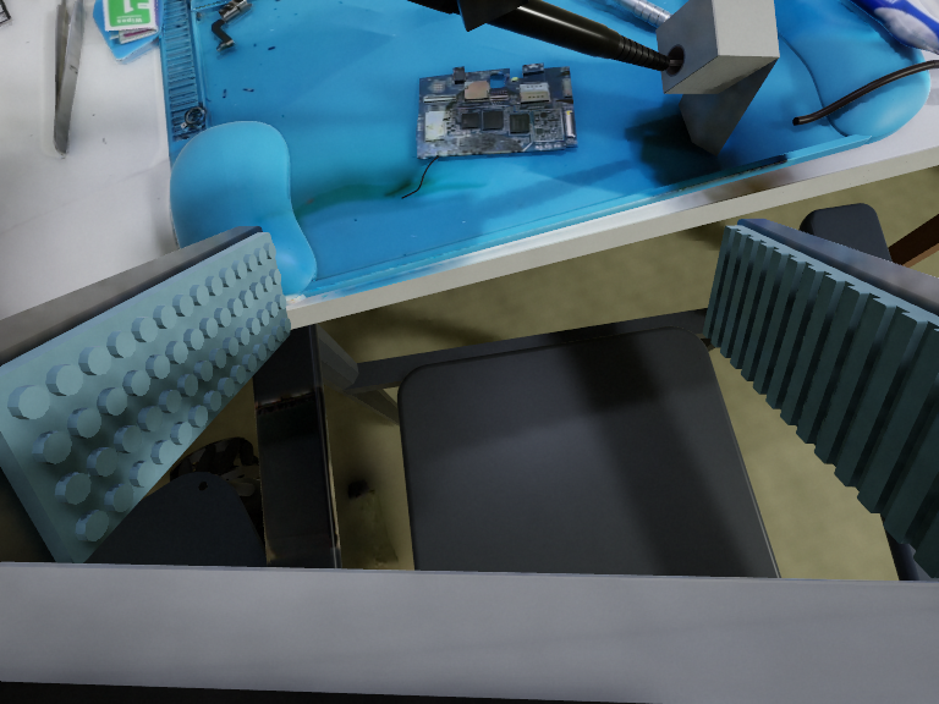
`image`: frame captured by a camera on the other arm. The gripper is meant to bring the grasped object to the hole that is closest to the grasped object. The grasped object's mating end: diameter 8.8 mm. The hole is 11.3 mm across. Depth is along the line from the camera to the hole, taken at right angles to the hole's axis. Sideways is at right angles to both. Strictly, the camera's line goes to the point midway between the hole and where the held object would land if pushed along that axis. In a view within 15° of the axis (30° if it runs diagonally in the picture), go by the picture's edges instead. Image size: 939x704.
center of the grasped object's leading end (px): (665, 64)
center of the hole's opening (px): (674, 60)
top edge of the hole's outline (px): (677, 46)
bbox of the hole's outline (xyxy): [666, 46, 684, 74]
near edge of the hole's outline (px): (683, 60)
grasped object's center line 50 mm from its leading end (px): (586, 36)
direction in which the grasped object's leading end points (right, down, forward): [0.87, -0.06, 0.50]
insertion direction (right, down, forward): [0.93, -0.17, 0.32]
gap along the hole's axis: 3.1 mm
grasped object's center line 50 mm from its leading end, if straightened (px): (573, 62)
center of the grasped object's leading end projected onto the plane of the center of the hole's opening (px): (671, 64)
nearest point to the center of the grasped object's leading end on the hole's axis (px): (669, 60)
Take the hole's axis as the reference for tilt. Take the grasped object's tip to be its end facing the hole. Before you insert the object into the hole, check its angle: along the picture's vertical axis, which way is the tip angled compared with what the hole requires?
Down
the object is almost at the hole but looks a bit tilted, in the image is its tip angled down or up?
its tip is angled down.
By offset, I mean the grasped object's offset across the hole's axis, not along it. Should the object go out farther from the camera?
No
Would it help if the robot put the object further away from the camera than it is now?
No
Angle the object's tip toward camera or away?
toward
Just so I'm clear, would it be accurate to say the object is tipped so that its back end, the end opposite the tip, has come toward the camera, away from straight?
Yes
